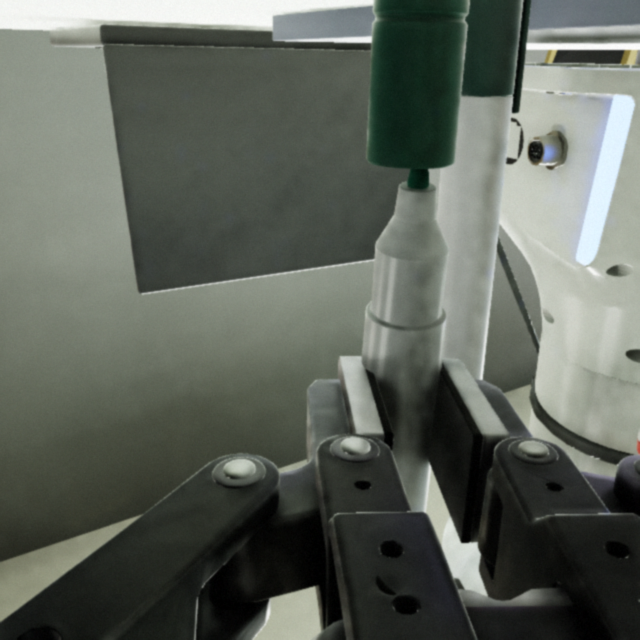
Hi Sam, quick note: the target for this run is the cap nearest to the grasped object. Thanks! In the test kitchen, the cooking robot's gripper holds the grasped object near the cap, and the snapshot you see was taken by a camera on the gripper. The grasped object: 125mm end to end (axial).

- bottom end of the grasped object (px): x=419, y=164
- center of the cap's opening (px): x=410, y=161
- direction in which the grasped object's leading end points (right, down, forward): [0.02, -0.88, -0.47]
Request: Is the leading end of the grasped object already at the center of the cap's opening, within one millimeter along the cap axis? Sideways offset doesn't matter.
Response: yes
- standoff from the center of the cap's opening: 0 mm
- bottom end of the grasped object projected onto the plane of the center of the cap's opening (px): x=420, y=161
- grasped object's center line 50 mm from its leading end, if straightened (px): x=406, y=408
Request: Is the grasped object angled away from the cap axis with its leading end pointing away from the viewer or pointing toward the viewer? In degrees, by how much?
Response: toward, 7.0°
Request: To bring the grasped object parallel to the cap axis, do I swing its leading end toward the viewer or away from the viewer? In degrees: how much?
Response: away, 7.0°
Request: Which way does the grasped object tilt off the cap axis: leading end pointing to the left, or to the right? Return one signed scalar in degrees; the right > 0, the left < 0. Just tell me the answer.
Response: 1.9
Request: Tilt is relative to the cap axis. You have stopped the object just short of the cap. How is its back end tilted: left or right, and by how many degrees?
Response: Left, 1.9°
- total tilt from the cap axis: 7.2°
